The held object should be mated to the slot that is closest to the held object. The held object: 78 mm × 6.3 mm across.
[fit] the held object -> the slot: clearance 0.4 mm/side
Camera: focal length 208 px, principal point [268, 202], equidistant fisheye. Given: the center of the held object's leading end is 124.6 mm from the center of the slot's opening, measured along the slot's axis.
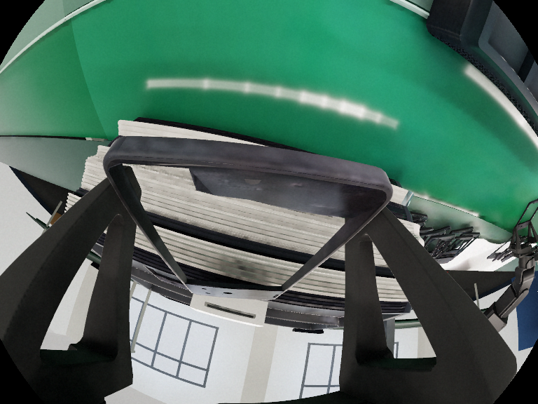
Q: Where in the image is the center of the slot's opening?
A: [229, 310]
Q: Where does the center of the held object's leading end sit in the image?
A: [233, 295]
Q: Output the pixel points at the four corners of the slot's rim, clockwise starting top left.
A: [205, 301], [256, 314], [255, 318], [203, 305]
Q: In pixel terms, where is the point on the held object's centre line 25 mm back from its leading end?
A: [233, 290]
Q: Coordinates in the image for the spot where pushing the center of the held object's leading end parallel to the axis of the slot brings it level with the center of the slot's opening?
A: [231, 308]
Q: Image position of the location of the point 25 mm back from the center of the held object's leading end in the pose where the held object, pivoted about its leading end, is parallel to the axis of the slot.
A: [233, 290]
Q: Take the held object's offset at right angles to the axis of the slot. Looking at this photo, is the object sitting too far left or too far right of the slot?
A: It's sitting too far right.
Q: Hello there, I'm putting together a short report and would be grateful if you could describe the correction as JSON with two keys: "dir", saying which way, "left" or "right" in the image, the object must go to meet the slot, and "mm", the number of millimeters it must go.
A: {"dir": "left", "mm": 2.5}
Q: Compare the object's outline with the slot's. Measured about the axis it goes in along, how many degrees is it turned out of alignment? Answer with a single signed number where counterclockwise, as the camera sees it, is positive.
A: +11 degrees
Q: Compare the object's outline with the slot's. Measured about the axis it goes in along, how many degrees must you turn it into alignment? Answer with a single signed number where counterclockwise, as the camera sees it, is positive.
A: -11 degrees
